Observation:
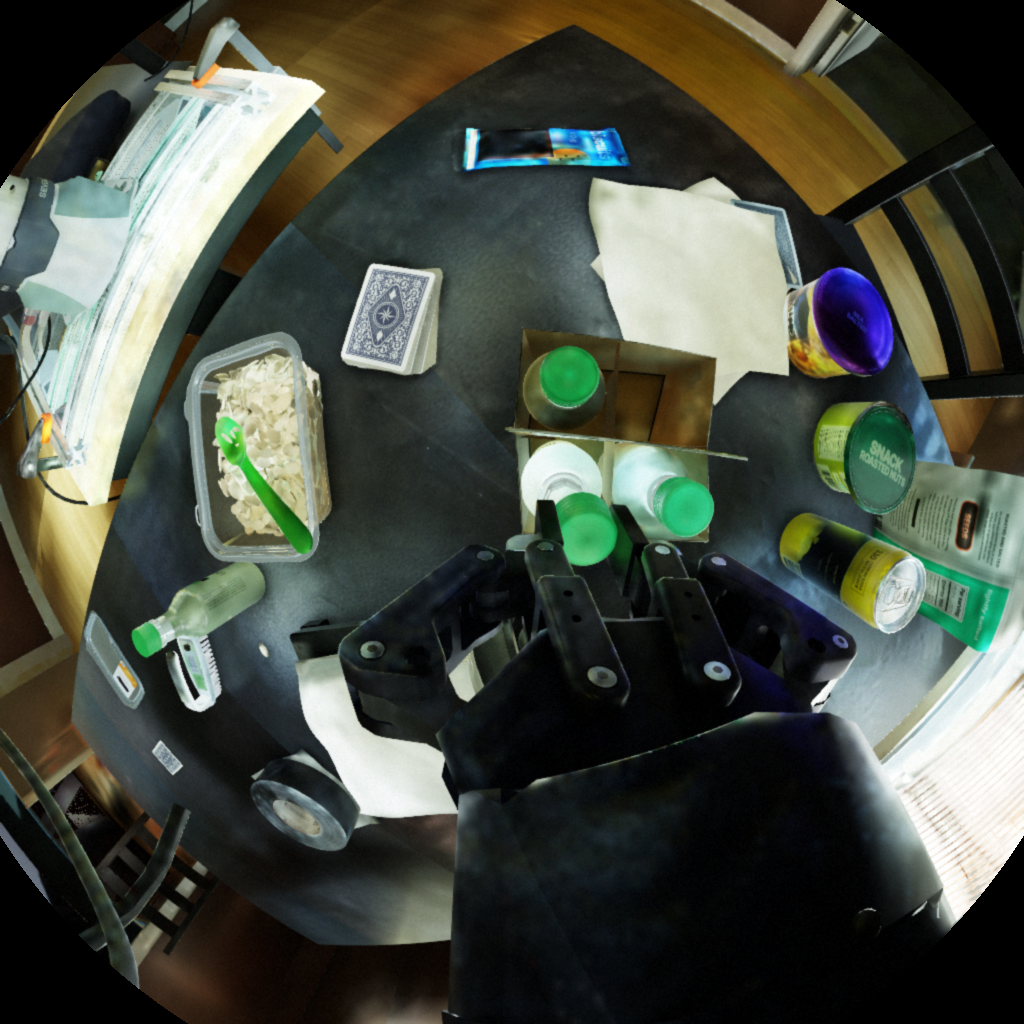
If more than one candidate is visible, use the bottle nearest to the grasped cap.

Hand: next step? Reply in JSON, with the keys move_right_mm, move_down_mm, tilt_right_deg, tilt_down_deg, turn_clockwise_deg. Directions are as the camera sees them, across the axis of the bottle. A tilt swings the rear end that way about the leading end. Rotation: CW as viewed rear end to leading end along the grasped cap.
{"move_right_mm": -5.6, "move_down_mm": -3.8, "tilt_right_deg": -6, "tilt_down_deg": -15, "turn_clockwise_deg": 0}
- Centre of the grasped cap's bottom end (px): [579, 518]
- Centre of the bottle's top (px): [565, 506]
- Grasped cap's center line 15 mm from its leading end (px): [585, 536]
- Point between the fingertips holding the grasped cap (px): [579, 522]
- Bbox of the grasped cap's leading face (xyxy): [549, 490, 608, 544]
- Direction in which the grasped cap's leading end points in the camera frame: [-0.01, -0.44, 0.90]
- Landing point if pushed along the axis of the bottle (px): [578, 515]
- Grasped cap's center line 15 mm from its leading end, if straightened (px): [582, 526]
